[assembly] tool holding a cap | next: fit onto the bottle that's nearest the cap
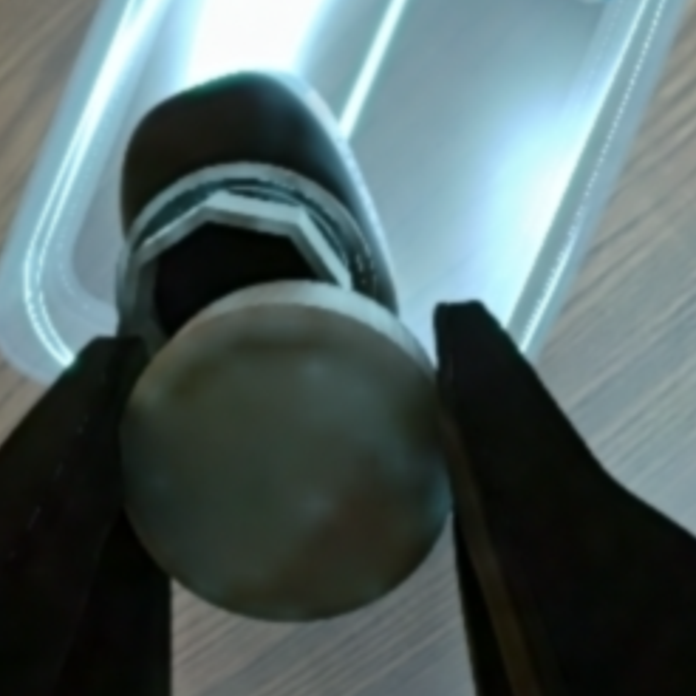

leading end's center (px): [296, 429]
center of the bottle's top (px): [231, 324]
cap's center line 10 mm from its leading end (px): [288, 455]
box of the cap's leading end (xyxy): [147, 281, 447, 567]
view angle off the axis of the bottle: 15.1 deg
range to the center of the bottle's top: 10.5 cm
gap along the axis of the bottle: 4 mm
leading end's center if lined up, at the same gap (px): [227, 334]
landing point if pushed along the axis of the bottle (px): [297, 416]
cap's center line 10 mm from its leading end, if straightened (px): [291, 466]

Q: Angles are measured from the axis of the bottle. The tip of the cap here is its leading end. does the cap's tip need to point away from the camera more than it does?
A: no

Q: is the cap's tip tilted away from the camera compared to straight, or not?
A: yes

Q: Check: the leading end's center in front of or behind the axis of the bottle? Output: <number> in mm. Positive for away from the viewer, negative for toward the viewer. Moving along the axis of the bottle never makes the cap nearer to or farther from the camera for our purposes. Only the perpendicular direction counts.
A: 8

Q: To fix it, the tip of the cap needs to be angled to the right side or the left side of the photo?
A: It needs to be angled to the left side.
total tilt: 5.7 deg
